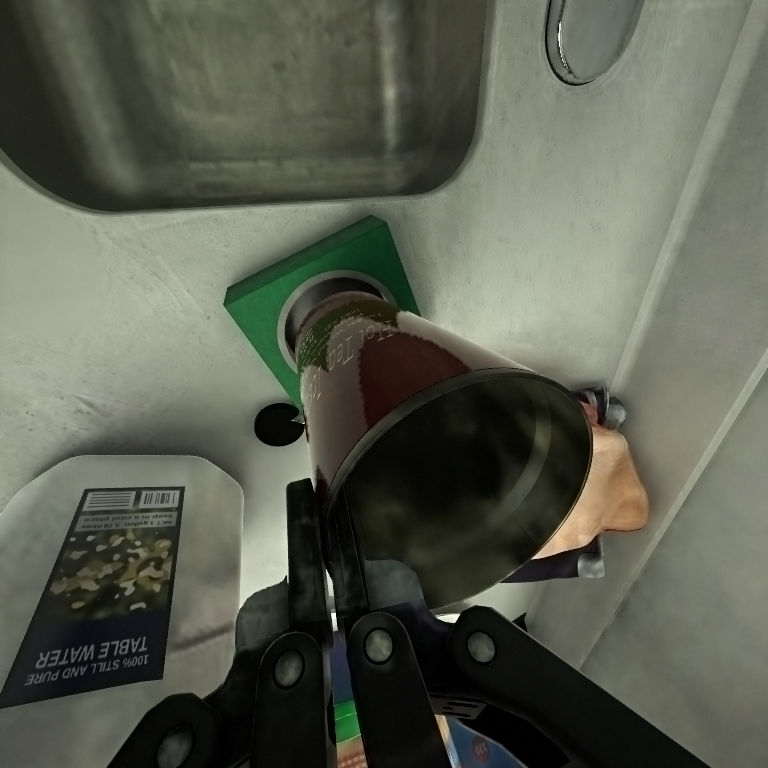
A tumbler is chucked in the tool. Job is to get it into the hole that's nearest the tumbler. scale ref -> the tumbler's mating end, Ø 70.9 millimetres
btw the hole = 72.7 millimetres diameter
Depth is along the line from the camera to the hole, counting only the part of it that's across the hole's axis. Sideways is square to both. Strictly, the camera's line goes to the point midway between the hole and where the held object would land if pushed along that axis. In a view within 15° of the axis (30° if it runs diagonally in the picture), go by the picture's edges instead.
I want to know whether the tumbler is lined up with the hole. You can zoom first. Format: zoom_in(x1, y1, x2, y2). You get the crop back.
zoom_in(60, 160, 520, 620)
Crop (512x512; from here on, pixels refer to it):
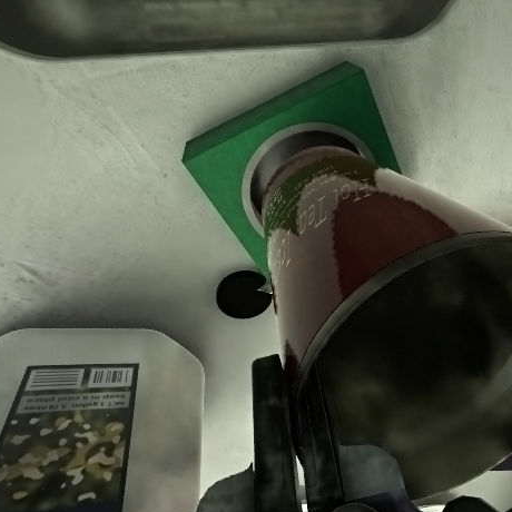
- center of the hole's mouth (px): [314, 193]
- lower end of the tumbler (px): [324, 207]
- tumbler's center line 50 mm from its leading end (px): [351, 244]
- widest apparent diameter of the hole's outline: 124 px
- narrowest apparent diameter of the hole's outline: 114 px
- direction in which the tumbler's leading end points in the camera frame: [-0.32, -0.42, 0.85]
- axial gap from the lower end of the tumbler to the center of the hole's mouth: 15.3 mm
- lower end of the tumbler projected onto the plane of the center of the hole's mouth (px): [318, 196]
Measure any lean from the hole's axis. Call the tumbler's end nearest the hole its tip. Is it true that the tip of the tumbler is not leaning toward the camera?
Yes
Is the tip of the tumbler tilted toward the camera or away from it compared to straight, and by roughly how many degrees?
Away from the camera, 4°
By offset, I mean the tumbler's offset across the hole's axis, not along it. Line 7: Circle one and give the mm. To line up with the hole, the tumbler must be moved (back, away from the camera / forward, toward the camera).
Forward, toward the camera, 3.4 mm
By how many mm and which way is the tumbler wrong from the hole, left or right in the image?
1.4 mm right
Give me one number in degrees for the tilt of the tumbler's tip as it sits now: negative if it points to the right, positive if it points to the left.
+4°
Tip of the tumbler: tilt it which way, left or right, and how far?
4° to the right
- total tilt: 5 degrees
